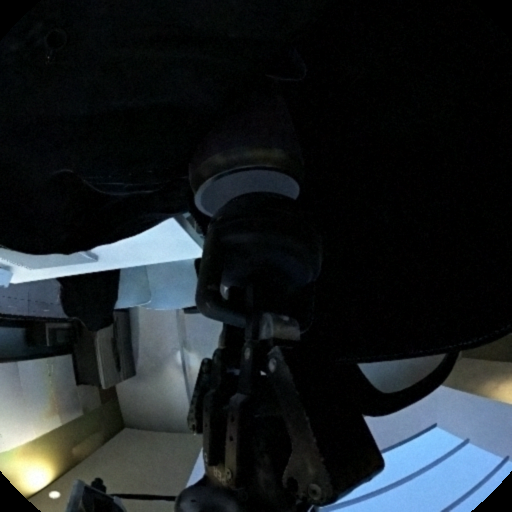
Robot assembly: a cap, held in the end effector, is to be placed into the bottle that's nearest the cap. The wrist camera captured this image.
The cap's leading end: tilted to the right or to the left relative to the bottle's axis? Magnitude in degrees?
Right, 11.4 degrees
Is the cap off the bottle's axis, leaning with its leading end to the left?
No
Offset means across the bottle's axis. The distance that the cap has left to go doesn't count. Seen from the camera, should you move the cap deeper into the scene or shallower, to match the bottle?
Shallower
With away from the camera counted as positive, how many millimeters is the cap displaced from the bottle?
7.5 mm
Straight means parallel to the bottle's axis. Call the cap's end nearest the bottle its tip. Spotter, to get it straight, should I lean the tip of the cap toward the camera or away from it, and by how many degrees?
Toward the camera, 21.1°
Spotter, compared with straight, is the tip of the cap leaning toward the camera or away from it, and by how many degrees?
Away from the camera, 21.1°
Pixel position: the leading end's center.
x=265, y=229
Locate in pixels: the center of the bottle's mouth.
x=250, y=198
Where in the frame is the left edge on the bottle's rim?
x=201, y=206
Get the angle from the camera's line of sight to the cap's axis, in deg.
49.6 degrees
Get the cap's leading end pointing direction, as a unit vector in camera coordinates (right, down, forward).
[0.10, -0.83, 0.55]
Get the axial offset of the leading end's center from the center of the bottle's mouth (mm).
21.9 mm
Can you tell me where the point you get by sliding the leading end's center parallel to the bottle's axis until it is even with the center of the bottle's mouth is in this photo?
x=261, y=201
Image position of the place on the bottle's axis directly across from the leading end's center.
x=254, y=227
